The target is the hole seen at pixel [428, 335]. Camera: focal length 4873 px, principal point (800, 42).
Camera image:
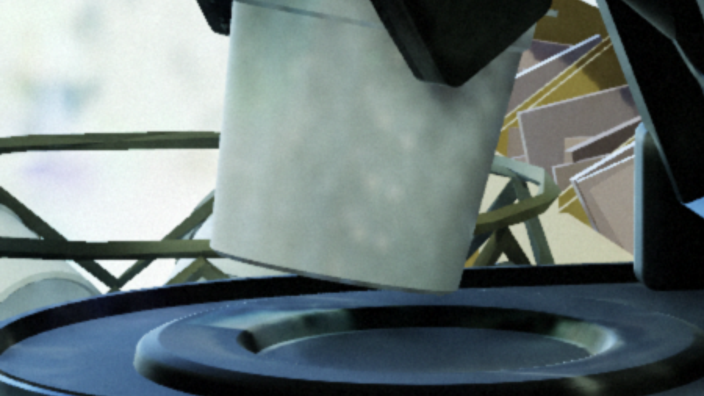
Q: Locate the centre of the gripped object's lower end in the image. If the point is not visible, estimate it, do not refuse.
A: (333, 273)

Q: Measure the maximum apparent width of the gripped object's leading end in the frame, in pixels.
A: 252 px

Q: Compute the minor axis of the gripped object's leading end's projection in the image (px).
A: 18 px

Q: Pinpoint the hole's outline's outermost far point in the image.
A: (426, 304)

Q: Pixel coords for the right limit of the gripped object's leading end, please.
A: (457, 294)

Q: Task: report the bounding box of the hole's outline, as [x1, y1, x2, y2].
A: [241, 304, 613, 369]

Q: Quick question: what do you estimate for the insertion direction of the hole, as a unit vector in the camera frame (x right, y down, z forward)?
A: [-0.01, 0.99, 0.11]

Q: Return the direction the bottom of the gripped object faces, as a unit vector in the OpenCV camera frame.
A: [-0.18, 0.98, 0.01]

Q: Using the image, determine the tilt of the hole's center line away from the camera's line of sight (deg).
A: 80°

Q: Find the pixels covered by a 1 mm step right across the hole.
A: 6.9

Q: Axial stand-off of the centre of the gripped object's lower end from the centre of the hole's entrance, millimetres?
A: 8.3 mm

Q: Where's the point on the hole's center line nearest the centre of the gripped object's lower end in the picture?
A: (428, 279)

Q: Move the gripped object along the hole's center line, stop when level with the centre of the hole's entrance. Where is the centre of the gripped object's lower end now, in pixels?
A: (333, 328)

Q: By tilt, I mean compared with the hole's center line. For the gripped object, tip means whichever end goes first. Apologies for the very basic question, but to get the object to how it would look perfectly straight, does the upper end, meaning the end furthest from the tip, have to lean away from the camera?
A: No

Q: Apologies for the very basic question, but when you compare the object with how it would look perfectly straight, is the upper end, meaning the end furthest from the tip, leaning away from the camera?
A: Yes

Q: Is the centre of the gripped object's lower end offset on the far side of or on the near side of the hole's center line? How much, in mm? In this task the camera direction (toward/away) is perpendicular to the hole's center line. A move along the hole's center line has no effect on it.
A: Far side, 6.2 mm
